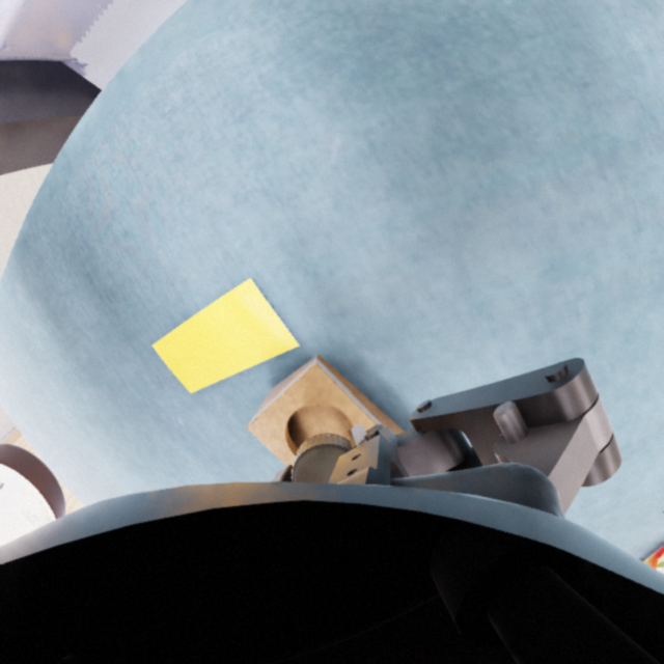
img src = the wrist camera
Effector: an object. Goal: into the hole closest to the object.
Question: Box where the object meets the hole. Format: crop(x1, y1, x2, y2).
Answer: crop(240, 360, 410, 530)
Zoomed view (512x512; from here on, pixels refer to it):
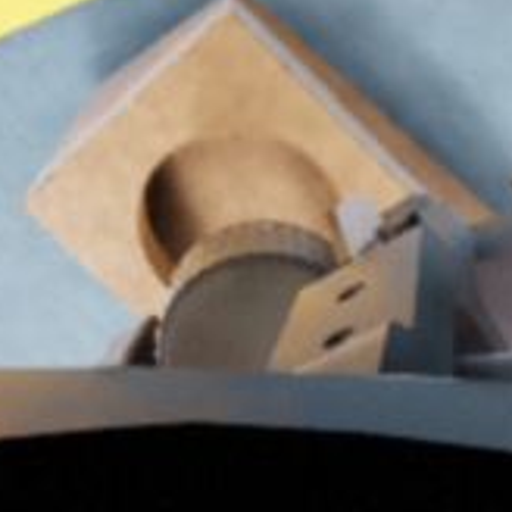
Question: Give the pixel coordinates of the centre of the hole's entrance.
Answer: (241, 228)
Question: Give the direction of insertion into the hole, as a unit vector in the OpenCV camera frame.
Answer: [-0.02, -0.07, 1.00]
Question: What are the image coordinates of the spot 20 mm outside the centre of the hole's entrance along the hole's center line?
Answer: (239, 274)
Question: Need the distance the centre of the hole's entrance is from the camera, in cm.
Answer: 17.7 cm
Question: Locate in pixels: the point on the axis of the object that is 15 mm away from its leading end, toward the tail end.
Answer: (269, 351)
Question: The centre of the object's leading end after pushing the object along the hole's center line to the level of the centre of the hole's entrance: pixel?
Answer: (266, 248)
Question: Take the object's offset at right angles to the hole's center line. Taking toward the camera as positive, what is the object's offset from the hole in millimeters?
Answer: -3.8 mm
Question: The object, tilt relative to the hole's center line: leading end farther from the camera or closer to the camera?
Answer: farther
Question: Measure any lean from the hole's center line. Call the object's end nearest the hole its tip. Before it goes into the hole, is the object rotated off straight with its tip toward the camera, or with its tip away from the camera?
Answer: It's rotated with its tip away from the camera.
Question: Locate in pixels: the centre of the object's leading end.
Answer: (268, 318)
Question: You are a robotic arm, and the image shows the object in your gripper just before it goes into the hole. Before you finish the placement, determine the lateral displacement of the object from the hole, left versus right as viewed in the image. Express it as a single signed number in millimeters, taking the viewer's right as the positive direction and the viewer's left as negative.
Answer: +4.3 mm
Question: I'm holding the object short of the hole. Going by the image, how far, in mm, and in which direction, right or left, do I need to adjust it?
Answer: 4.3 mm, left
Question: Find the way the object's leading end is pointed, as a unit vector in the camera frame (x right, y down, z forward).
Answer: [-0.02, 0.09, 1.00]
